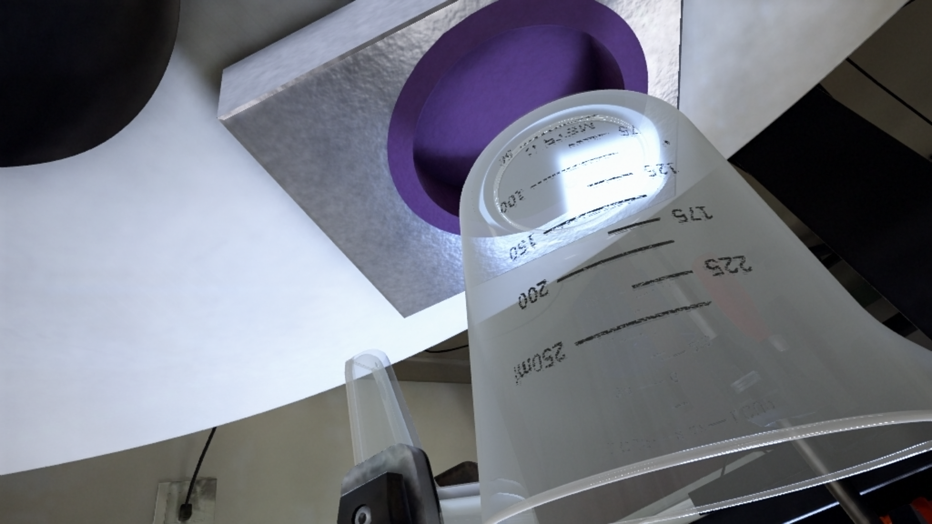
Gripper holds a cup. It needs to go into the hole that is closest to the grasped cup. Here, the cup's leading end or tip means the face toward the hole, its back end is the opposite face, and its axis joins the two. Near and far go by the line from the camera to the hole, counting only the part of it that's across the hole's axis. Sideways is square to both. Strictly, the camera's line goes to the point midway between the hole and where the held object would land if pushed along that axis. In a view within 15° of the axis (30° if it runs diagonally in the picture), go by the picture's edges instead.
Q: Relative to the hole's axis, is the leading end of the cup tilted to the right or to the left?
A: right

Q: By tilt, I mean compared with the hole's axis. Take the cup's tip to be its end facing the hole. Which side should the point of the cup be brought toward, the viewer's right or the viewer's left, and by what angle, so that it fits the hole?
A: The viewer's left, 8.6°

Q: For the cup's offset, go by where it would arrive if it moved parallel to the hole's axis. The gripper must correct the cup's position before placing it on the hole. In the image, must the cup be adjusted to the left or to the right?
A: To the left

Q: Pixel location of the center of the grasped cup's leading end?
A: x=569, y=180

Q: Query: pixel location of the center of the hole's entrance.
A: x=521, y=140

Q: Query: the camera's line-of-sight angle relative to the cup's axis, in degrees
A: 48.1

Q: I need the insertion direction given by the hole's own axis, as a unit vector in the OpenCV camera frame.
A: [-0.27, -0.73, 0.63]

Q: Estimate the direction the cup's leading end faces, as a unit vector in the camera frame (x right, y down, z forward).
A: [-0.15, -0.79, 0.59]

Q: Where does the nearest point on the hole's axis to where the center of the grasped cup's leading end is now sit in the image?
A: x=552, y=190
